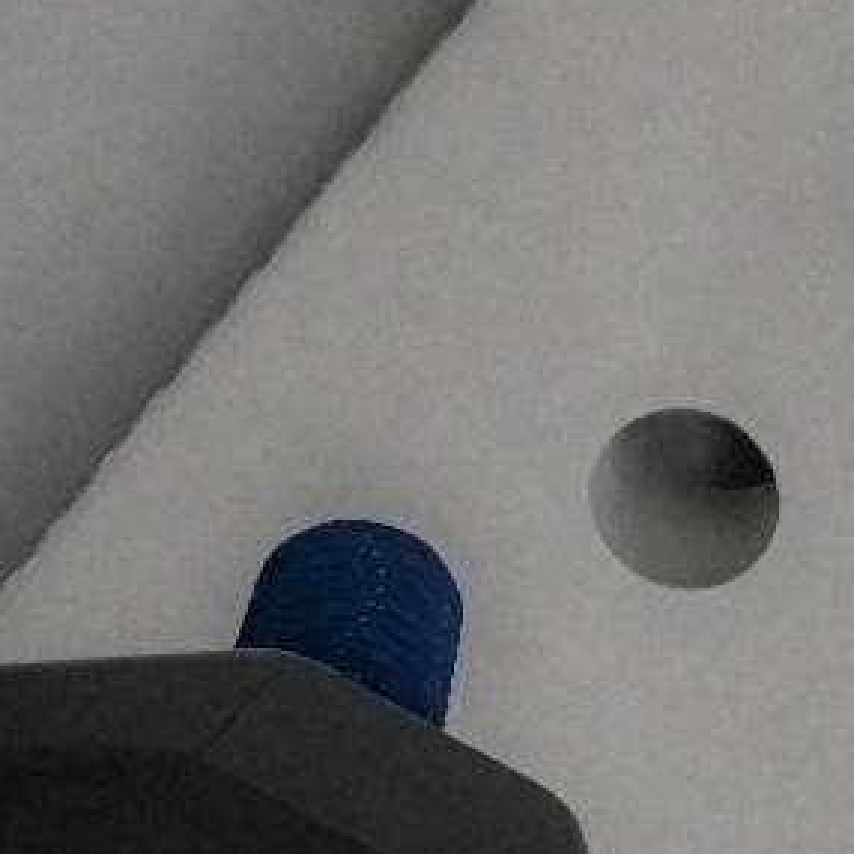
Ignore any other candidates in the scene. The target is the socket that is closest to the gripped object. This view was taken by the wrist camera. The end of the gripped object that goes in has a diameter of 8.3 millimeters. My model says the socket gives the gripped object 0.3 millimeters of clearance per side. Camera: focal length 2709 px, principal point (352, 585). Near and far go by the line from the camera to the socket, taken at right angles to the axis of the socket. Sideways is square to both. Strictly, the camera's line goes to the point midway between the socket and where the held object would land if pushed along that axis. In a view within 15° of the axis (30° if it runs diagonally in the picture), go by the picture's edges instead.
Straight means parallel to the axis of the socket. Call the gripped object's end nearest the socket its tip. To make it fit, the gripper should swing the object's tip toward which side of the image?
Right
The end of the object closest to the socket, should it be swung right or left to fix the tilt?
It should be swung right.
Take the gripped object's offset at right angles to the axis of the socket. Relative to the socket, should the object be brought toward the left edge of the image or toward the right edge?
It should be brought toward the right edge.
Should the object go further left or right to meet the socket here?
right
